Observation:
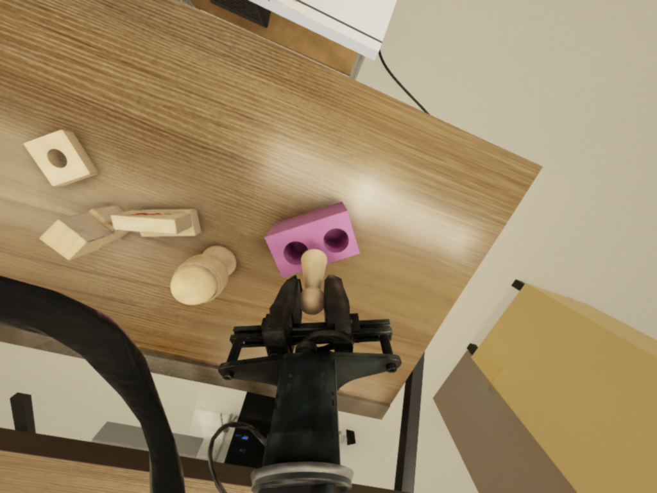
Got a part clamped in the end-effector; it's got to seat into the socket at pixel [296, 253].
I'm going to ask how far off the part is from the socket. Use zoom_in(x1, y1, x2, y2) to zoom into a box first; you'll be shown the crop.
zoom_in(250, 230, 360, 340)
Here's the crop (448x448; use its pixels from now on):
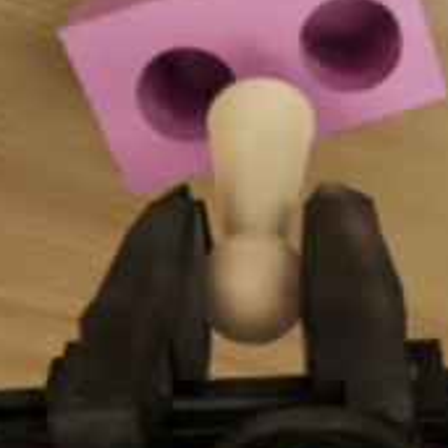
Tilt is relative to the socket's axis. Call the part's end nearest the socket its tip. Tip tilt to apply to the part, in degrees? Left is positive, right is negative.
-2.2°
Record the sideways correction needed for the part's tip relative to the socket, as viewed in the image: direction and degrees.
Right, 2.2°
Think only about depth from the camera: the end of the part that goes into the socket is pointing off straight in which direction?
Toward the camera
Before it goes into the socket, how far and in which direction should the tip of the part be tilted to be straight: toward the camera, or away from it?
13.6° away from the camera
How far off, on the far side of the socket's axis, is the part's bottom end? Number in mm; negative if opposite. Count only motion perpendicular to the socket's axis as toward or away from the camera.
-4
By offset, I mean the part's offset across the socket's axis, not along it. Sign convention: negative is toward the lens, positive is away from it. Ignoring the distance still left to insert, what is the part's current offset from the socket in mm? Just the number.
-4
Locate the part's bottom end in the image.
(261, 121)
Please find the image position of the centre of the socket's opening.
(188, 95)
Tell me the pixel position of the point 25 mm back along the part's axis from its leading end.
(257, 194)
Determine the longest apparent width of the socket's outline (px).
104
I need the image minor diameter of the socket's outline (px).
94
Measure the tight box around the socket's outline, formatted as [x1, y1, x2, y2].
[136, 47, 239, 142]
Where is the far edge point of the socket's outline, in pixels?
(180, 141)
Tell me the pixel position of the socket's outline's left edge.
(136, 87)
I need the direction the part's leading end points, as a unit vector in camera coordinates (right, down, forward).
[-0.03, -0.56, 0.83]
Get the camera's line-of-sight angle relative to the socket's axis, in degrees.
22.7
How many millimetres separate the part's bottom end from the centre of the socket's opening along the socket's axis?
17 mm
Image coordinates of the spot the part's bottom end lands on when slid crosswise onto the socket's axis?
(180, 123)
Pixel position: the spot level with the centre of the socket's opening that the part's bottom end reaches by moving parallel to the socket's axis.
(263, 94)
